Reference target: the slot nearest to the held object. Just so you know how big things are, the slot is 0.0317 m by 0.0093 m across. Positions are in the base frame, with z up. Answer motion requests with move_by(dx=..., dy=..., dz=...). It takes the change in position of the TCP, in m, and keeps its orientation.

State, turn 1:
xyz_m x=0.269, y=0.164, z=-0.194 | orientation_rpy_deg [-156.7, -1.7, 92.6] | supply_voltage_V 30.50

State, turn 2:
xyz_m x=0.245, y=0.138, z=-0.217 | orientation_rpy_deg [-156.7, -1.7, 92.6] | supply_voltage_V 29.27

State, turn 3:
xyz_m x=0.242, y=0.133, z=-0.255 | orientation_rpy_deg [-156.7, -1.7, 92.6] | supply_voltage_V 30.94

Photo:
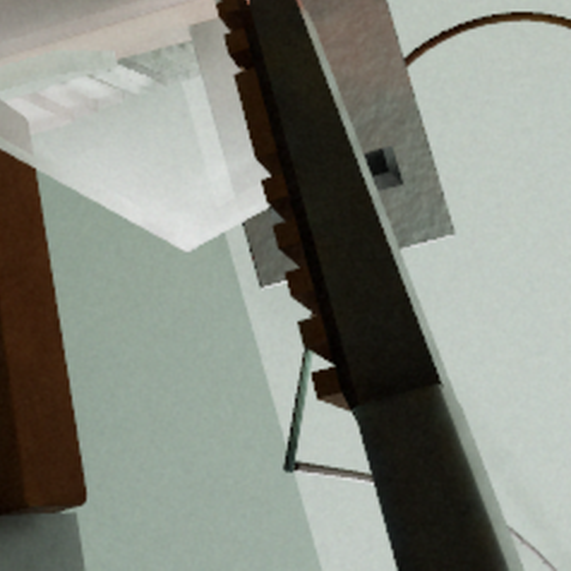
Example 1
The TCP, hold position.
move_by(dx=0.000, dy=0.000, dz=0.000)
